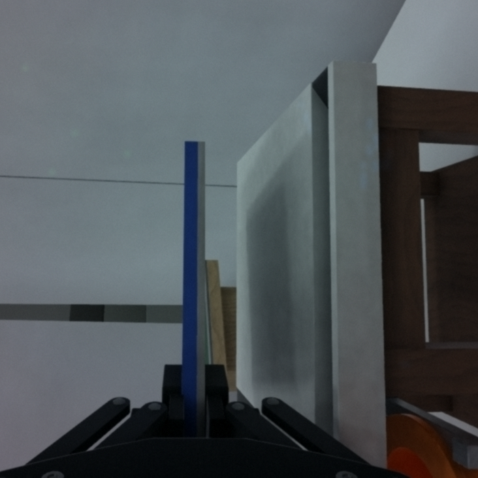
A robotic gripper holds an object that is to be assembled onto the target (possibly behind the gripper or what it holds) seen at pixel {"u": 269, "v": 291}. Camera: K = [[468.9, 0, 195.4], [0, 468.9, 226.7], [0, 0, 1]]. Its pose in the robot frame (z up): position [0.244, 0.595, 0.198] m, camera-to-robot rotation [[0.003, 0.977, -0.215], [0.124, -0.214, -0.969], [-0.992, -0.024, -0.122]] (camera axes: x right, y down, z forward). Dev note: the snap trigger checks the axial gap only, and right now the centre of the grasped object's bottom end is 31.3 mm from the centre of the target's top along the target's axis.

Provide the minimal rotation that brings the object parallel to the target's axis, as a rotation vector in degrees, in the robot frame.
[-6, 1, 0]
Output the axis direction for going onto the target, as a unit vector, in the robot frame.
[0.00, 0.00, -1.00]
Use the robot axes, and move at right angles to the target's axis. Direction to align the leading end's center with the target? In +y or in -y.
-y
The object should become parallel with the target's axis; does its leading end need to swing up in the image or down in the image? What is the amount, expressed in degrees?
0°
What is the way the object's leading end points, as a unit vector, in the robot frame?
[0.01, 0.10, -1.00]
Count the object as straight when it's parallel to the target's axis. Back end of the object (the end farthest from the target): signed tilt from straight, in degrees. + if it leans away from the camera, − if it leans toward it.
6°
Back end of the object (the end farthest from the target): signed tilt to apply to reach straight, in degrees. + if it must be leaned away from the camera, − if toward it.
-6°
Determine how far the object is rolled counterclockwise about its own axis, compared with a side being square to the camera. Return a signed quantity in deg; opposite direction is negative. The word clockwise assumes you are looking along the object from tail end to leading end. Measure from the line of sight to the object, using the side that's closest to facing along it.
6
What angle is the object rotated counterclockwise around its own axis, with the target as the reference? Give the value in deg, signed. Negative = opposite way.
10
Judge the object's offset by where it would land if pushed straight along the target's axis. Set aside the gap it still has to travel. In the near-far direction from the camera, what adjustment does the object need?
Move it farther from the camera.
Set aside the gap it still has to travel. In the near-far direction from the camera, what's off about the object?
It's too near the camera.
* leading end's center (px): (199, 306)
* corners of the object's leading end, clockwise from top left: (205, 141), (205, 472), (195, 425), (196, 218)
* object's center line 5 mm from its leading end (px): (187, 306)
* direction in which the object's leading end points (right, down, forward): [1.00, 0.01, 0.03]
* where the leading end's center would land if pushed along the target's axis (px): (273, 306)
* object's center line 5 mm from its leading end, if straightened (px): (187, 306)
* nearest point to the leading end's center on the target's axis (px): (198, 291)
